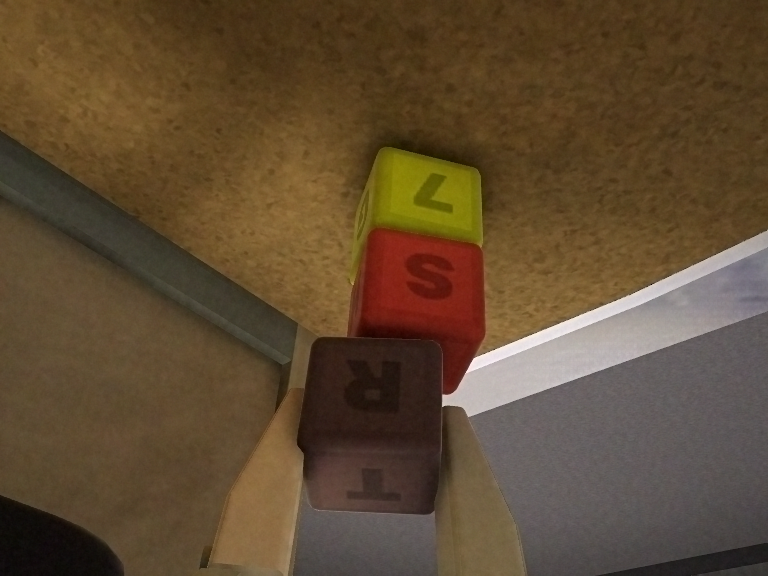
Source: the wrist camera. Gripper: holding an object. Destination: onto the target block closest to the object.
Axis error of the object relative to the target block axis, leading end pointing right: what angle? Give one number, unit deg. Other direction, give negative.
1
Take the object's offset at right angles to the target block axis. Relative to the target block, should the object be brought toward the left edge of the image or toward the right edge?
It should be brought toward the right edge.
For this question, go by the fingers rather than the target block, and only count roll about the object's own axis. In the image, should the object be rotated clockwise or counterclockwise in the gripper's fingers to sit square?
clockwise
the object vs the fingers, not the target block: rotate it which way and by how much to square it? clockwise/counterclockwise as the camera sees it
clockwise, 8°
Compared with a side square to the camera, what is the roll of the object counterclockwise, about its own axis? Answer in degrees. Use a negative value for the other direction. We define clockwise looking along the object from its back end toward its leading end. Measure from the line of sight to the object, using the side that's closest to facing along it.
4
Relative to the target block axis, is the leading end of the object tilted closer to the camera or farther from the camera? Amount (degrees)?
5 degrees farther
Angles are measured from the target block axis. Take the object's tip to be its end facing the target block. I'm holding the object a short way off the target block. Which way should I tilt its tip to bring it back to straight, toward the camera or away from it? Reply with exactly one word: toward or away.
toward
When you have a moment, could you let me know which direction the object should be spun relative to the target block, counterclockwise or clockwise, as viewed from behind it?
Clockwise
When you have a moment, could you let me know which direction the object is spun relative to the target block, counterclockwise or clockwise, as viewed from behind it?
Counterclockwise
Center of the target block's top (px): (411, 362)
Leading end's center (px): (378, 372)
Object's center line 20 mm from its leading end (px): (373, 434)
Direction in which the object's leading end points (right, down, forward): [0.06, -0.73, 0.68]
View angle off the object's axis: 53 degrees
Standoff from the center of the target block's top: 4.1 mm
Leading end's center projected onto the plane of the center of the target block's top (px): (379, 359)
